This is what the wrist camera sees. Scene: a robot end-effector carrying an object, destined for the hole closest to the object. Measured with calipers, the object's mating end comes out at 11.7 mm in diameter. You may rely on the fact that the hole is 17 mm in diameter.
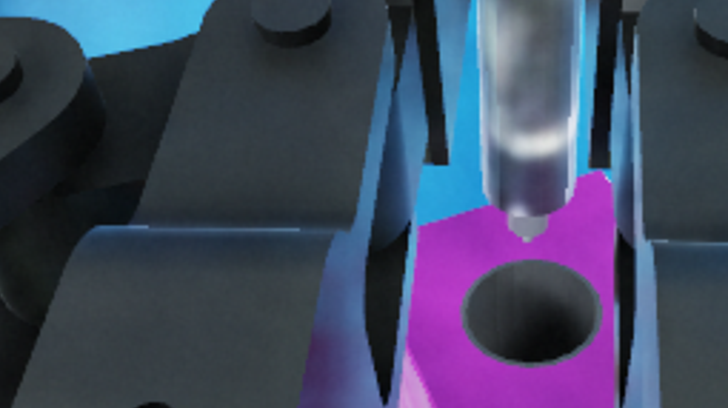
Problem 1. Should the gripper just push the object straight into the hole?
Not yet. Move the object 7.8 mm closer to the camera. Then guide it straight in.

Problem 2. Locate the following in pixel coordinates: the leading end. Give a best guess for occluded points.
(527, 240)

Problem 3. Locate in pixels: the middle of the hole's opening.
(531, 310)

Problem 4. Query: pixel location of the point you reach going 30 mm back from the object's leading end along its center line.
(529, 57)

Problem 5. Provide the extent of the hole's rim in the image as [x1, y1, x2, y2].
[466, 263, 596, 362]

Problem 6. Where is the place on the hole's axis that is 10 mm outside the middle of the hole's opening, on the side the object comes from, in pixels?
(530, 256)

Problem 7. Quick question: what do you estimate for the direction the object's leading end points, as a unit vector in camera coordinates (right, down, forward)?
[0.00, 0.78, 0.63]

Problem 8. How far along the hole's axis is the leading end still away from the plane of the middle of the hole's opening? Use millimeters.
5.0 mm

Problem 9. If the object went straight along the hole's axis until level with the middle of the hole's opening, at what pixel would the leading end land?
(528, 266)

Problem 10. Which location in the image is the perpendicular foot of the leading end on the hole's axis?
(531, 284)

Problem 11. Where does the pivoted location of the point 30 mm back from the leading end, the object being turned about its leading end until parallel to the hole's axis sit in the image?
(525, 55)
